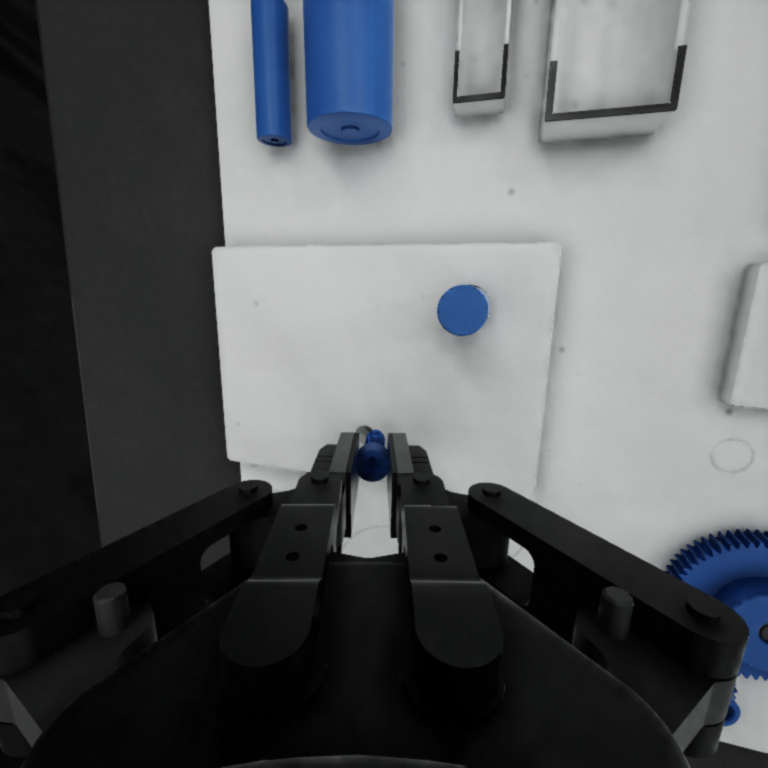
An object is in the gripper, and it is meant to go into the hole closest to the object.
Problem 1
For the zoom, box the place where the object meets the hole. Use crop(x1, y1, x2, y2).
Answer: crop(310, 380, 430, 500)
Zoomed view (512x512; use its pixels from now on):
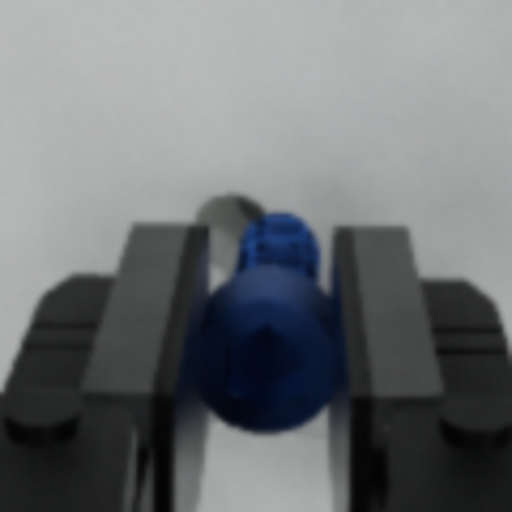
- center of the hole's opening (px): x=233, y=234
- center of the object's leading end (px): x=279, y=250
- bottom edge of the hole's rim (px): x=233, y=274
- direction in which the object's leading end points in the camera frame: [0.02, -0.23, 0.97]
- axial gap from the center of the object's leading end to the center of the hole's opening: 8.9 mm
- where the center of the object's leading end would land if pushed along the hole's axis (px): x=303, y=221
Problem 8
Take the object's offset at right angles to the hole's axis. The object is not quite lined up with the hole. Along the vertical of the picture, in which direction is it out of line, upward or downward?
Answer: Upward
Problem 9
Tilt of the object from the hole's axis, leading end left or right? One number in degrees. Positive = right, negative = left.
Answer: -14
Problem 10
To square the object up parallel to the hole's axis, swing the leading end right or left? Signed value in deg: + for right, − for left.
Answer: 14
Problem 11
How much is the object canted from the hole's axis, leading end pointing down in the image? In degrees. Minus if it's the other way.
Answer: 0
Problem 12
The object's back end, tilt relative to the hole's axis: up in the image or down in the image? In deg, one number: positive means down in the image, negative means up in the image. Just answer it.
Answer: 0
